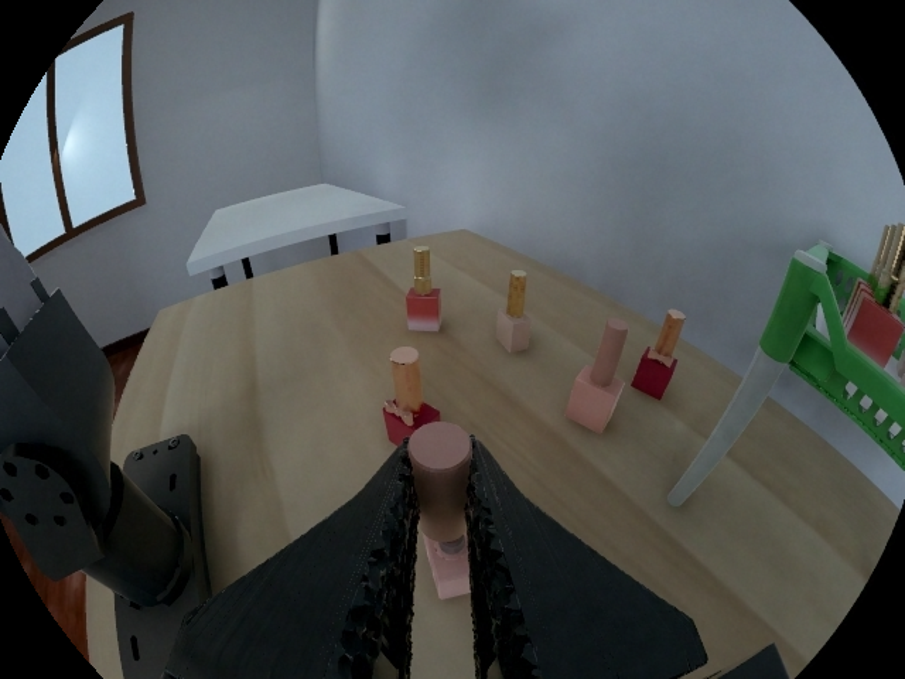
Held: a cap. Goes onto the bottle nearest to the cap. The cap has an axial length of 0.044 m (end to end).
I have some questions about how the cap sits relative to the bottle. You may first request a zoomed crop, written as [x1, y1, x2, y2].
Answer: [360, 460, 510, 610]
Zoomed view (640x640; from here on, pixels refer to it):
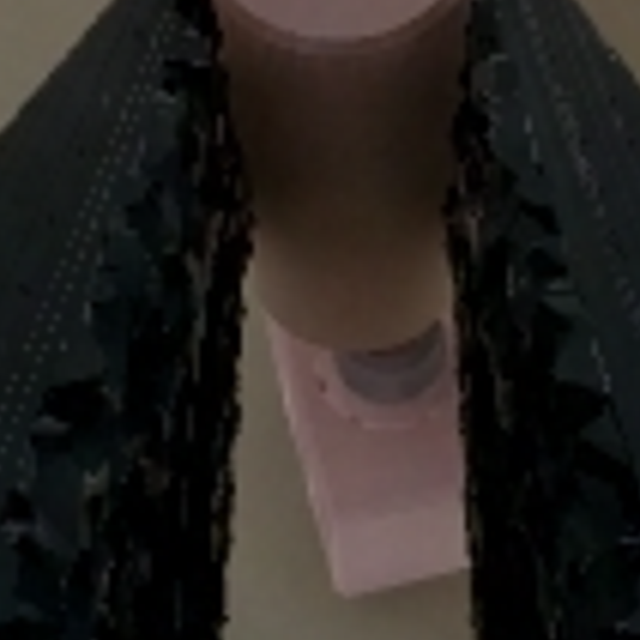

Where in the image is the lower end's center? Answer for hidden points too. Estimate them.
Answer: [355, 254]

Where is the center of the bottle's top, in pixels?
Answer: [388, 327]

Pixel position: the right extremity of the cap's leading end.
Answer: [464, 249]

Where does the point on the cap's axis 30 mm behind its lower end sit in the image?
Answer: [344, 64]

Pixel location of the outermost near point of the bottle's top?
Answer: [391, 374]

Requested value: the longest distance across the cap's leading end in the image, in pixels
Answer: 218 px

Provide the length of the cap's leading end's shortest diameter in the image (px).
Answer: 189 px

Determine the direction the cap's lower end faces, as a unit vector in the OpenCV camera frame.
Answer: [0.00, 0.82, 0.58]

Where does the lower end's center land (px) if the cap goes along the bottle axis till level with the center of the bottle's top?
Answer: [362, 367]

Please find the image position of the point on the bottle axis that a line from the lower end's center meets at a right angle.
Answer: [385, 207]

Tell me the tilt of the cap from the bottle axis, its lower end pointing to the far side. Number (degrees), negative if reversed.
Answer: +1

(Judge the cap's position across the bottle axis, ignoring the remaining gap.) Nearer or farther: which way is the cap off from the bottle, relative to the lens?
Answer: Nearer

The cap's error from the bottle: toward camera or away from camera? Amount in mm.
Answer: Toward camera, 4.3 mm.

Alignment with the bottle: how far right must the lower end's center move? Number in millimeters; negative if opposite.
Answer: +2.6

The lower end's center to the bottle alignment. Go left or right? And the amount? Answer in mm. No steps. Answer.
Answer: right, 2.6 mm
